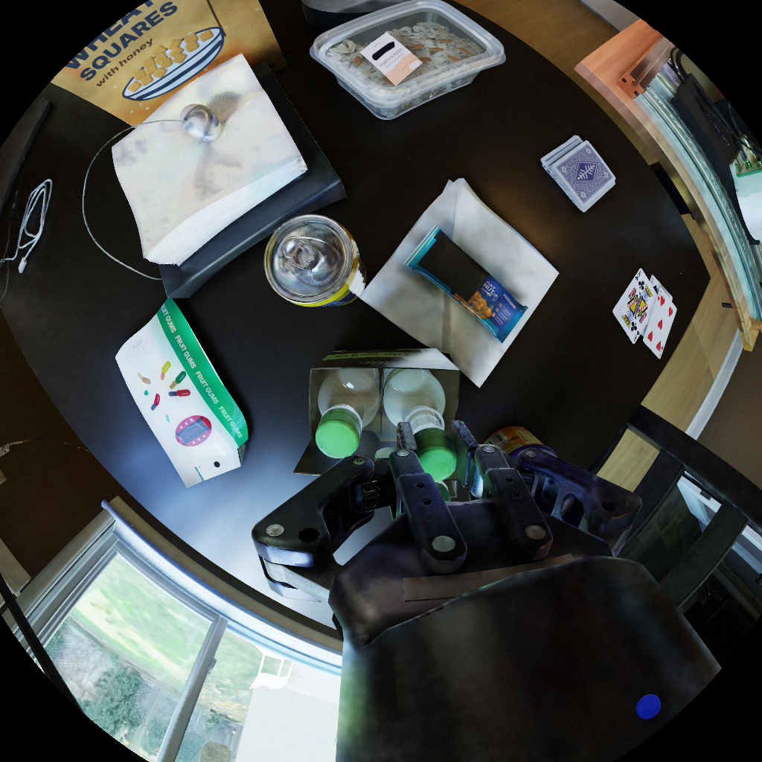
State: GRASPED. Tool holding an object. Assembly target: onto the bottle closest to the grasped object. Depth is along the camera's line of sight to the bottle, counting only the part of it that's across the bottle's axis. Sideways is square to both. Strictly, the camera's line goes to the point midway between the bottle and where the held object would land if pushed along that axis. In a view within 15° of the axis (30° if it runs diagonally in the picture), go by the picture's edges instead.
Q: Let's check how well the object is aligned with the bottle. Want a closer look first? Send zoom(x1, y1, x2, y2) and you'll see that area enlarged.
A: zoom(390, 390, 490, 490)
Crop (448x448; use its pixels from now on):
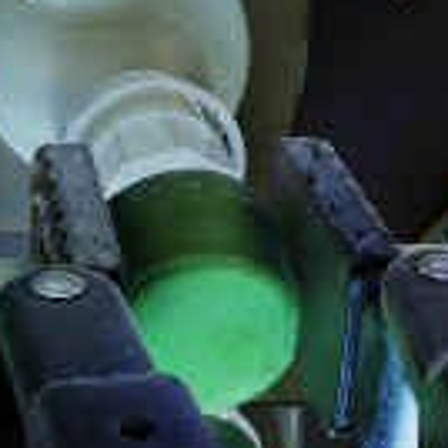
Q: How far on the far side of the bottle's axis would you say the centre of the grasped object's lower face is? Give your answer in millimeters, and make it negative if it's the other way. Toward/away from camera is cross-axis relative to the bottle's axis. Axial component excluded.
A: 3.2
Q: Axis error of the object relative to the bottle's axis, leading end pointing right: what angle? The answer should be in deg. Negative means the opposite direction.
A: 3
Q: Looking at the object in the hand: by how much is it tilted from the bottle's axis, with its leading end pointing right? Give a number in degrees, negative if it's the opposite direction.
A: 3
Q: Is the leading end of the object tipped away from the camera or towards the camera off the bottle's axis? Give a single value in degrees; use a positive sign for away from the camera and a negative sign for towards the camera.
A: -8
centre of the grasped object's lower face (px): (179, 254)
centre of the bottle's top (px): (171, 222)
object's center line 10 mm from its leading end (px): (191, 302)
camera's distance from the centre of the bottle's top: 17.7 cm
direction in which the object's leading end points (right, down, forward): [-0.01, -0.39, 0.92]
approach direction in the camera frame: [-0.01, -0.25, 0.97]
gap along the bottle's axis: 3.1 mm
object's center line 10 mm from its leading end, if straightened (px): (192, 291)
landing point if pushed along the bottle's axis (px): (175, 243)
